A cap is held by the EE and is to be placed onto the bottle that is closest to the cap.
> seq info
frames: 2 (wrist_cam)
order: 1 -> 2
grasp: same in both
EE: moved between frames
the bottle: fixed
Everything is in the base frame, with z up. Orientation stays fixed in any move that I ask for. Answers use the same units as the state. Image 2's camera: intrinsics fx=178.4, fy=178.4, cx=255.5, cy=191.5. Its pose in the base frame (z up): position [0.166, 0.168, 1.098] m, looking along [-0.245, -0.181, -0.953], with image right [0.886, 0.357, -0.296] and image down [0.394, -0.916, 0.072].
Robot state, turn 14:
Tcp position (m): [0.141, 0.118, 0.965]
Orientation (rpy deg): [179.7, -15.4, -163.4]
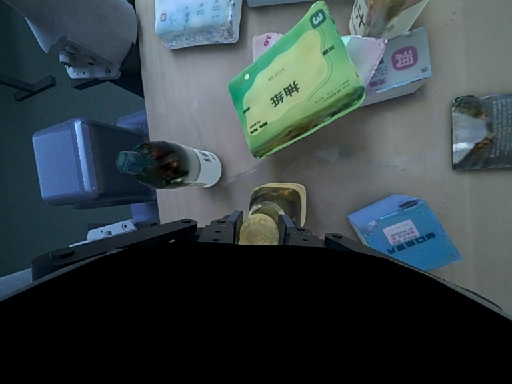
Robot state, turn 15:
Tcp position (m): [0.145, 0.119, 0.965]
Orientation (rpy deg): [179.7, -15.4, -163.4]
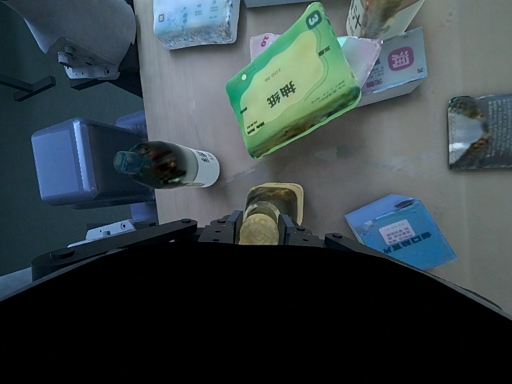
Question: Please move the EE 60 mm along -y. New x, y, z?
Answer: [0.145, 0.059, 0.965]

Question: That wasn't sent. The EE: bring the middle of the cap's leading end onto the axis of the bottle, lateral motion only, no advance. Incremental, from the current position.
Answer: [-0.004, 0.003, 0.000]
